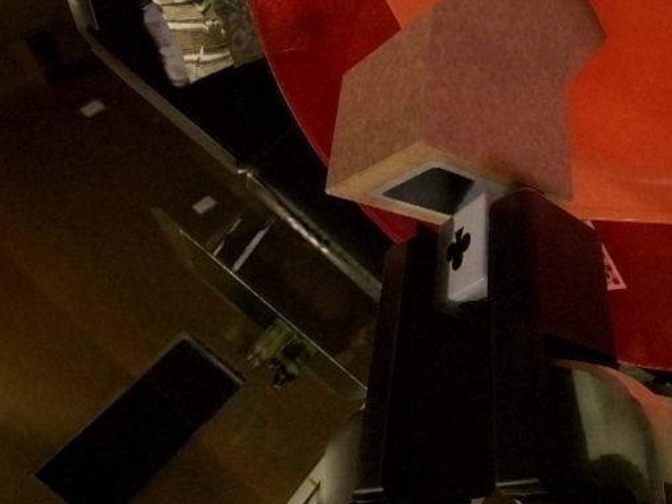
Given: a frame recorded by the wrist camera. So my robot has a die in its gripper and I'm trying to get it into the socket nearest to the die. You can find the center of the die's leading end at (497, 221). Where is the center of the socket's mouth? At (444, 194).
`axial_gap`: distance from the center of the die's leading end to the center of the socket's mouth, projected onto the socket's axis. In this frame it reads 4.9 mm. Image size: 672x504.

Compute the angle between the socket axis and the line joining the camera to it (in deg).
69.1
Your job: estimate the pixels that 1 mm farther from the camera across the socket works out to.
2.0
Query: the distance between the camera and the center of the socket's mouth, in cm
9.2 cm
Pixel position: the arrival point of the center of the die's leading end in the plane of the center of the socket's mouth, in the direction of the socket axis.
(497, 195)
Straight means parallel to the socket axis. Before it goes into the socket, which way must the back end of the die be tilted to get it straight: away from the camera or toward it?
The back end must be tilted 12.1° away from the camera.
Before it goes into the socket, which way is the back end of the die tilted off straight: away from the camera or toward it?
The back end is tilted 12.1° toward the camera.
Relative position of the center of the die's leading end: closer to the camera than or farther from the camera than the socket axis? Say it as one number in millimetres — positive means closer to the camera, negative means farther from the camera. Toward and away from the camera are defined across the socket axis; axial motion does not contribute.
0.0
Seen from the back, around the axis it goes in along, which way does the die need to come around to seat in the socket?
Clockwise
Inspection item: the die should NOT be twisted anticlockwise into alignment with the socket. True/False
True
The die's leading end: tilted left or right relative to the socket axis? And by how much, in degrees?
1.2° right
